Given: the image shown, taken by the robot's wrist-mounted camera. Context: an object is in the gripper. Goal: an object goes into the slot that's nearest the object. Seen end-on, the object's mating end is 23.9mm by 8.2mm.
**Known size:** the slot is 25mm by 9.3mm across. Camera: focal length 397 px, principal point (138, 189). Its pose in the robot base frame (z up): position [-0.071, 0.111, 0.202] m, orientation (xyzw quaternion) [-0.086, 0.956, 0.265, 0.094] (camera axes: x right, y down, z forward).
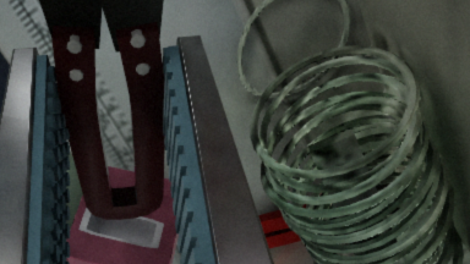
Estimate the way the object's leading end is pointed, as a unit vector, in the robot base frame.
[-0.04, 0.91, -0.42]

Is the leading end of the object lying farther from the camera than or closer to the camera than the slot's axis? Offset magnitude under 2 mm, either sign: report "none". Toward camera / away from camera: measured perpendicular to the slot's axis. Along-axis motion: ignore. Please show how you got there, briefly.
Leading end at (125, 209), slot at (121, 226)
Gap along the axis ≈ 15.8 mm
Pushed straight in, it lands at (128, 227)
Its miss has a component of 1.7 px closer to the camera
Scale that way ≈ 2.51 px/mm
Offset = 1.7 / 2.51 = 0.7 mm
Answer: none

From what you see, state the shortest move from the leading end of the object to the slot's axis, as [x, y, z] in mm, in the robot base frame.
[2.4, 0.2, 0.3]

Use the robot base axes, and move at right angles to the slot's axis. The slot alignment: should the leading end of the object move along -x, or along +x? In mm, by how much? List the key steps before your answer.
Move right ≈ -2.4 mm, along [-0.92, -0.21, -0.33]
Move farther from the camera ≈ 0.7 mm, along [0.39, -0.49, -0.78]
x: -2.4 × -0.92 + 0.7 × 0.39 = 2.5 mm
Answer: 2.5 mm +x

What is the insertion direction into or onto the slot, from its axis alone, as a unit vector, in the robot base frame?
[0.00, 0.85, -0.53]

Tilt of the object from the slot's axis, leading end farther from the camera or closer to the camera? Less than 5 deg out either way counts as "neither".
Closer

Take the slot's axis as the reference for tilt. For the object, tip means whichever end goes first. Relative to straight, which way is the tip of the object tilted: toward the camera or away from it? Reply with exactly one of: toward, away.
toward

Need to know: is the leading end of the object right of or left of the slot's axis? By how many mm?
2.4 mm right

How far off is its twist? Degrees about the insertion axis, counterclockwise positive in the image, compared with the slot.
+20

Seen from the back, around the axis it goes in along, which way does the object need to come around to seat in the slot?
Clockwise

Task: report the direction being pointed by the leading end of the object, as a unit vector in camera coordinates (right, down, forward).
[0.03, 0.57, 0.82]
